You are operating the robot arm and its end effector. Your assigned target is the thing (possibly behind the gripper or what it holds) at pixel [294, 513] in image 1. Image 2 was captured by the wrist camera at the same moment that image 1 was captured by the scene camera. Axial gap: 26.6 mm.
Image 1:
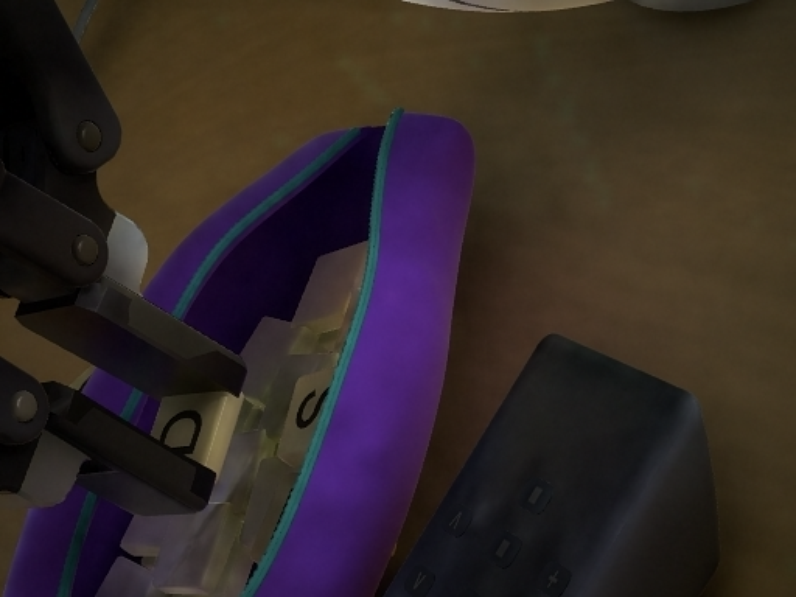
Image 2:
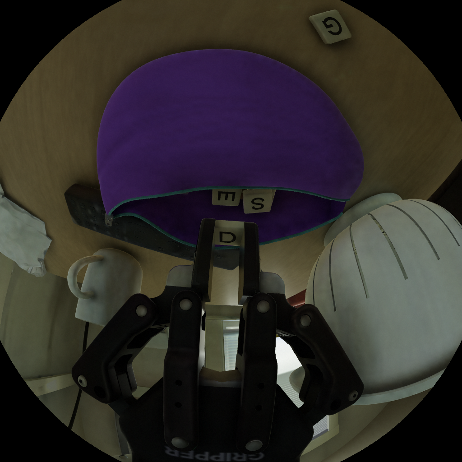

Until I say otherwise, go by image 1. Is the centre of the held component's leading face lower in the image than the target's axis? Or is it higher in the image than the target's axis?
higher
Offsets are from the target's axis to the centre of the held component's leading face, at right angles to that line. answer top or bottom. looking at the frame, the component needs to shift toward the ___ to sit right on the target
bottom
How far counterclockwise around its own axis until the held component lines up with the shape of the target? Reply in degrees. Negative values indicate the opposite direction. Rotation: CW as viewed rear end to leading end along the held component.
-2.3
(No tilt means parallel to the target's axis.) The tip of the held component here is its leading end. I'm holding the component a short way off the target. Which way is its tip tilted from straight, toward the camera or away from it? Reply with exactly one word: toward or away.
away
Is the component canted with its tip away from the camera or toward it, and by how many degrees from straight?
Tip away from the camera, 3.8°
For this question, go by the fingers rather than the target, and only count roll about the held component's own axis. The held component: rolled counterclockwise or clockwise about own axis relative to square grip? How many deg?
1.1° counterclockwise
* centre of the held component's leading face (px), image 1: [199, 442]
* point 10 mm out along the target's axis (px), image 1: [257, 488]
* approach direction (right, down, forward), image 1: [0.66, 0.52, 0.54]
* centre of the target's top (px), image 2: [226, 196]
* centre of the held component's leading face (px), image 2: [228, 230]
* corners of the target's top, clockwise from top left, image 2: [212, 184], [243, 185], [238, 206], [211, 205]
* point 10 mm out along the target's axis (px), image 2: [227, 207]
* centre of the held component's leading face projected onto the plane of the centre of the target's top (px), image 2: [226, 197]
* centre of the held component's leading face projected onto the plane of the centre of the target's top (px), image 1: [300, 511]
